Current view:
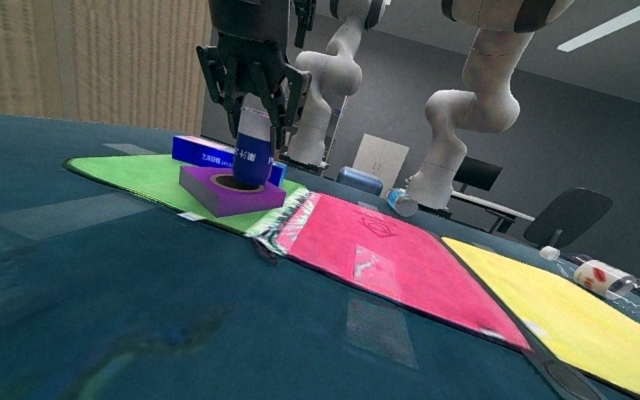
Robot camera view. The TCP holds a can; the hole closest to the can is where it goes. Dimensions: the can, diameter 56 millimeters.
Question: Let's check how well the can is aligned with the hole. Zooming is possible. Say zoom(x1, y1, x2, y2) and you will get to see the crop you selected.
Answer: zoom(210, 90, 320, 200)
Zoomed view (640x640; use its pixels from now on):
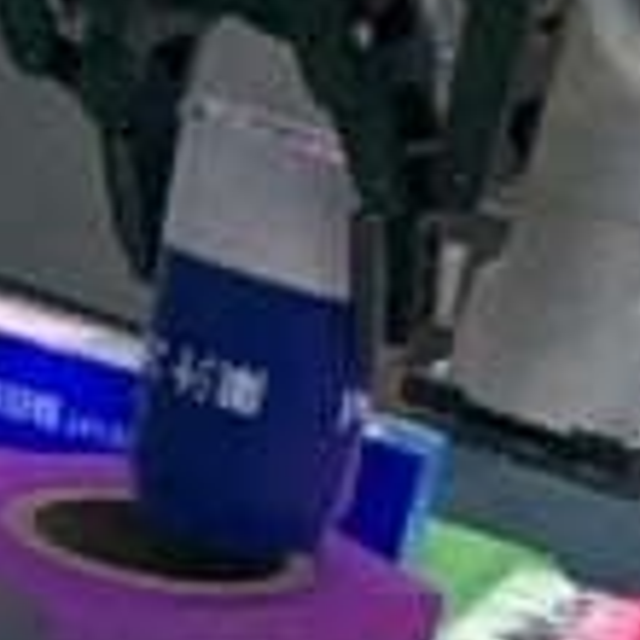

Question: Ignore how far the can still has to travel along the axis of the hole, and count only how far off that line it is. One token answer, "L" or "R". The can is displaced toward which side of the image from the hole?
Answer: R

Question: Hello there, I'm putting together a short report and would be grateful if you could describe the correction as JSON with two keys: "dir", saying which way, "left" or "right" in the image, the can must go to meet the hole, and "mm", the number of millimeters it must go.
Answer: {"dir": "left", "mm": 14.9}
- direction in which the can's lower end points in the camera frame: [-0.29, 0.91, 0.29]
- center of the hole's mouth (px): (166, 538)
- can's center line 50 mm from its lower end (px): (269, 336)
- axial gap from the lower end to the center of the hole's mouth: 2.3 mm
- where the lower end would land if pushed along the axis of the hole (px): (231, 529)
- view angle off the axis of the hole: 72°
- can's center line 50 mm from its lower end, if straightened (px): (268, 336)
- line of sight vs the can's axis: 74°
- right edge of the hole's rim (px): (287, 561)

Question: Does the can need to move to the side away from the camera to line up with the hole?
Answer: No
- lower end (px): (232, 521)
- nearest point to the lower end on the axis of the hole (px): (167, 529)
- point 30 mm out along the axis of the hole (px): (186, 422)

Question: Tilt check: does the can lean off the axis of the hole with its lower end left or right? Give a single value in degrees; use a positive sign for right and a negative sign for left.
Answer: 0
